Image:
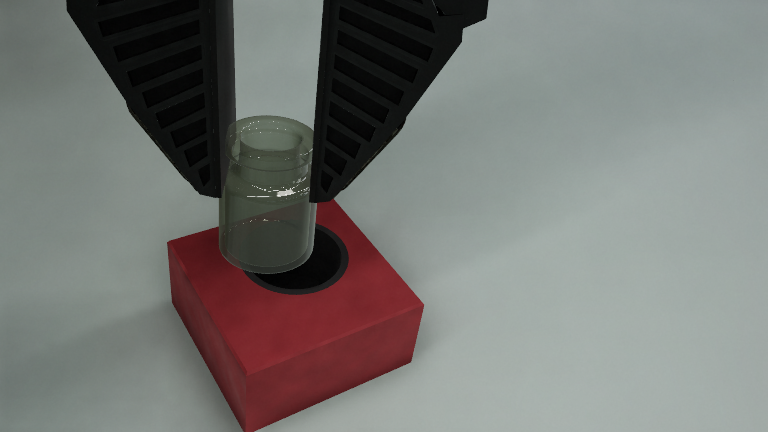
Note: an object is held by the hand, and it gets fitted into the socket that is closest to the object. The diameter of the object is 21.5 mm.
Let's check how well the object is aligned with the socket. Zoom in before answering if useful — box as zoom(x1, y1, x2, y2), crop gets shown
zoom(160, 80, 450, 370)
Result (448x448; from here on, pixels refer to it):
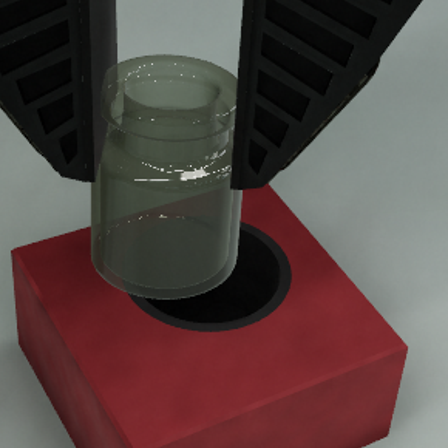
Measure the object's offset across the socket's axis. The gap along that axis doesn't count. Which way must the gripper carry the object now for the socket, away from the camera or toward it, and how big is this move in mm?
Away from the camera, 2 mm.
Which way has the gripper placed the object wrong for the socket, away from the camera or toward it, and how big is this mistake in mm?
Toward the camera, 2 mm.
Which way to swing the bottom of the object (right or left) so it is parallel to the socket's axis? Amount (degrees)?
0 degrees
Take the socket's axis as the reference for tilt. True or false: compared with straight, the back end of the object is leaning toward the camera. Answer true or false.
false
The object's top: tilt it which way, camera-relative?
Toward the camera.
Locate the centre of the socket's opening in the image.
(207, 270)
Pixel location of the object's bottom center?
(164, 256)
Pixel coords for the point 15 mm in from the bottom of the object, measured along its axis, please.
(167, 171)
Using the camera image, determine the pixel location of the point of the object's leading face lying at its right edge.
(236, 260)
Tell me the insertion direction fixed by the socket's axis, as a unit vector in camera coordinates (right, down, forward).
[-0.12, 0.76, 0.64]
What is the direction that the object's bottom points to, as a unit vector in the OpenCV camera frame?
[-0.12, 0.83, 0.54]
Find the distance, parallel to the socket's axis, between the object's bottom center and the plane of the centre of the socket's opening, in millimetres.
4 mm
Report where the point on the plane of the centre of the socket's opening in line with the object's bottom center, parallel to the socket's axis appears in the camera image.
(163, 276)
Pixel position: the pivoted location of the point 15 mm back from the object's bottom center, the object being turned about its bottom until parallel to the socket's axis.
(167, 178)
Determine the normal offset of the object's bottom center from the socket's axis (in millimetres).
7
